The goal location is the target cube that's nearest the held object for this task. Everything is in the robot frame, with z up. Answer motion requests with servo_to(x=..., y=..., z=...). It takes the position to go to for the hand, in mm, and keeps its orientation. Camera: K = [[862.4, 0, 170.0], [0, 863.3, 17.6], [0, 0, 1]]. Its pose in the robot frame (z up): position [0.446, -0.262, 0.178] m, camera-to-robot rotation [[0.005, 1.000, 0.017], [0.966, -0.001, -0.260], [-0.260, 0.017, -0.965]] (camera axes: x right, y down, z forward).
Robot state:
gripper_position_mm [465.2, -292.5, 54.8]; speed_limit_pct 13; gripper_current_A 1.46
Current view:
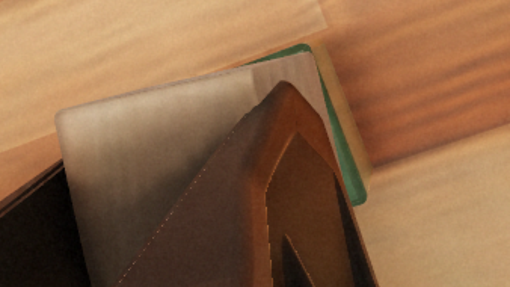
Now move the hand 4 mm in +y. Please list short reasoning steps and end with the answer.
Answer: Now at [465.2, -292.5, 54.8]
Move by [0.0, 4.0, 0.0]
x: 465.2 + 0.0 = 465.2
y: -292.5 + 4.0 = -288.5
z: 54.8 + 0.0 = 54.8
=> servo_to(x=465.2, y=-288.5, z=54.8)

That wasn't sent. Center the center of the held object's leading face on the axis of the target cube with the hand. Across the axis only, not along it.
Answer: servo_to(x=465.6, y=-292.3, z=54.8)
